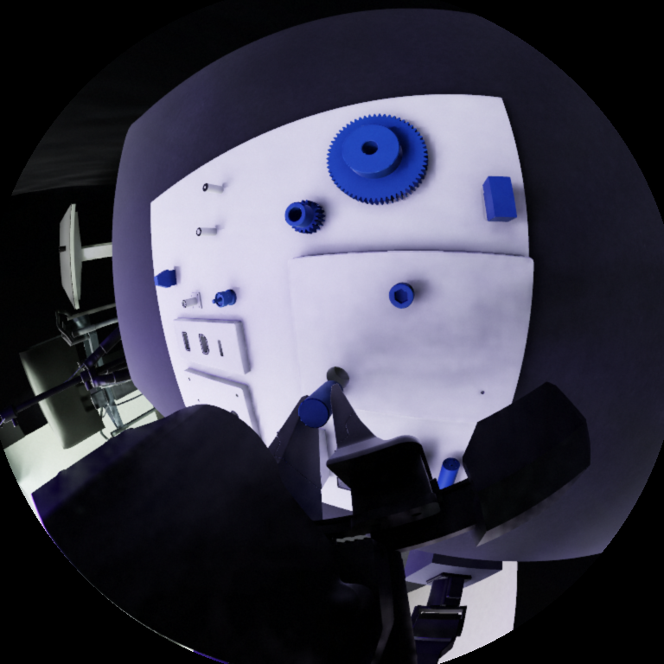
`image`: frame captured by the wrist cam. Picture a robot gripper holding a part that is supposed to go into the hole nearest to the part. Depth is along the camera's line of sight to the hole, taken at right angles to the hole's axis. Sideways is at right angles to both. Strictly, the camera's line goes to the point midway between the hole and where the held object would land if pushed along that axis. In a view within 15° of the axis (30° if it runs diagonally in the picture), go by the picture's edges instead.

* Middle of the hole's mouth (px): (337, 378)
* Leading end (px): (332, 391)
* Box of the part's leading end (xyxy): [320, 380, 343, 402]
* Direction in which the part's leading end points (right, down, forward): [0.19, 0.01, 0.98]
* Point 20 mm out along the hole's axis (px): (325, 392)
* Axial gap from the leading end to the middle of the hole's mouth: 4 mm
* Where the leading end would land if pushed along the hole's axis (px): (334, 388)

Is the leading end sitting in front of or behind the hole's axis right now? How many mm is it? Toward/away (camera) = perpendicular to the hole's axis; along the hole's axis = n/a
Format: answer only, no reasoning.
Behind, 9 mm

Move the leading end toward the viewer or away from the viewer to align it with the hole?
Toward

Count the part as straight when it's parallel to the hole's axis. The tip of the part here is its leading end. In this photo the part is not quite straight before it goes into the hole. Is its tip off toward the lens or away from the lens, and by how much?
Away from the lens, 22°
